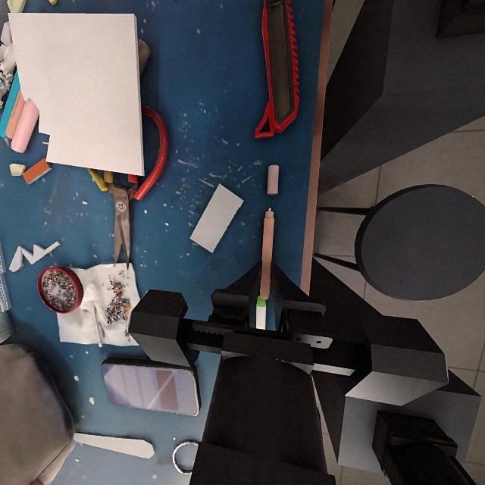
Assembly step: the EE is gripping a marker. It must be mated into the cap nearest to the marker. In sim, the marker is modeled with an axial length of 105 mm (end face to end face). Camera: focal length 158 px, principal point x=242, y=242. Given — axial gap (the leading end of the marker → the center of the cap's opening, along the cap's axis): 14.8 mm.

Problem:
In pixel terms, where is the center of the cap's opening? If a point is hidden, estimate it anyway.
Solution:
x=272, y=194

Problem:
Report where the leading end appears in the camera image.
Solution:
x=269, y=207

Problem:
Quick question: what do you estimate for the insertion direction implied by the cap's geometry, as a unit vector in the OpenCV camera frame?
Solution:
[0.02, -0.99, -0.15]

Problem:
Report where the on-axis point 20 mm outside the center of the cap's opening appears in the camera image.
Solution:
x=271, y=212

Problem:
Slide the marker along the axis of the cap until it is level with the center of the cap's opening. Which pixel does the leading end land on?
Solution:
x=270, y=194

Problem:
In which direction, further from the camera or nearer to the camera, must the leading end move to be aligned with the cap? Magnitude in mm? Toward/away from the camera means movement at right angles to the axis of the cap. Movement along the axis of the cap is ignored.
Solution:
Can't tell exactly from this view: somewhere between 20.0 mm nearer and 9.0 mm further. I'd look again from closer, or from another side.

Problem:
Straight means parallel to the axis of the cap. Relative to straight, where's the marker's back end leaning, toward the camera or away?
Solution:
It's leaning toward the camera.

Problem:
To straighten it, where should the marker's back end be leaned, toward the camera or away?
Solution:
It should be leaned away from the camera.
